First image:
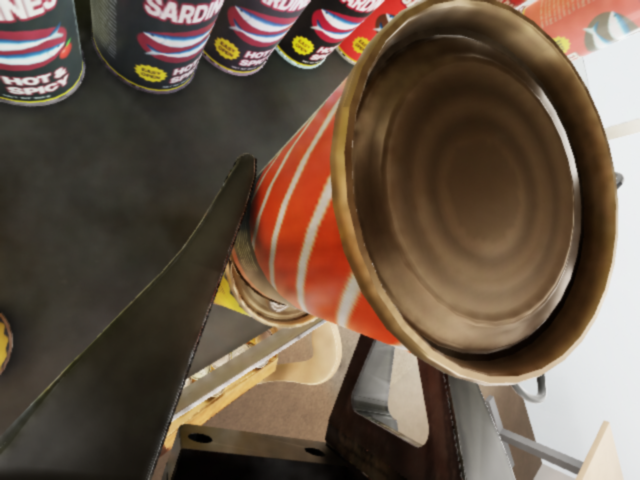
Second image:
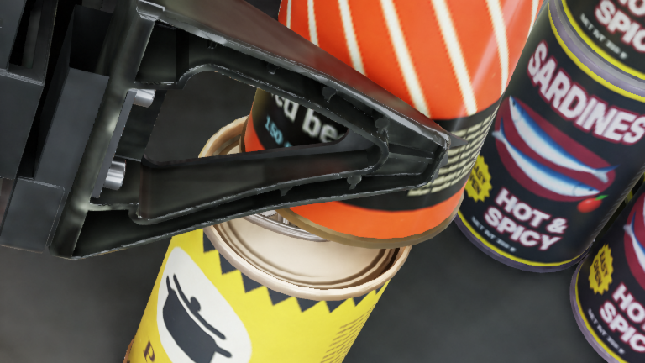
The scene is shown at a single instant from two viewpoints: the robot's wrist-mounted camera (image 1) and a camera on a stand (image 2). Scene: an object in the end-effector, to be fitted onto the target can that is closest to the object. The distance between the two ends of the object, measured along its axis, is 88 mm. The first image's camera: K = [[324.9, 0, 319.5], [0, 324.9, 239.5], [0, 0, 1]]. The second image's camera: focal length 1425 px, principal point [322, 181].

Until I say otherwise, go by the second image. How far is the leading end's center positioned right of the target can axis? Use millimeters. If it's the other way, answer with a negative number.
6.1

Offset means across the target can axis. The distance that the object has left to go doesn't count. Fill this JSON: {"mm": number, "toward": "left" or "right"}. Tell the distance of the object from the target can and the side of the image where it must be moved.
{"mm": 6.1, "toward": "left"}

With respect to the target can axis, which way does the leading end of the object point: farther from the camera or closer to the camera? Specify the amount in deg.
7 deg closer

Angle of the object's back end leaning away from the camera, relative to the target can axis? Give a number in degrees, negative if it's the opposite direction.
7

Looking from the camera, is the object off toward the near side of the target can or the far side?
Far side
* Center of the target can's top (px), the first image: [293, 260]
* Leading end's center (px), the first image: [297, 235]
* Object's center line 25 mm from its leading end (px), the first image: [324, 228]
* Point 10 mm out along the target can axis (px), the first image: [305, 260]
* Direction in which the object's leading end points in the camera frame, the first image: [-0.40, 0.06, 0.91]
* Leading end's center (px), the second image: [351, 167]
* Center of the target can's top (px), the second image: [307, 197]
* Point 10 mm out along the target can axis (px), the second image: [320, 170]
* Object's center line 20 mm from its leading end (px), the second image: [373, 102]
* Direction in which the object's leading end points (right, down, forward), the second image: [-0.24, 0.72, 0.65]
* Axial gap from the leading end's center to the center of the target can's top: 7.2 mm
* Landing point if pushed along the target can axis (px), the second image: [341, 186]
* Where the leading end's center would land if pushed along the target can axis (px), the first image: [288, 236]

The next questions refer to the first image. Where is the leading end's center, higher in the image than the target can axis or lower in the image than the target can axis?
Higher
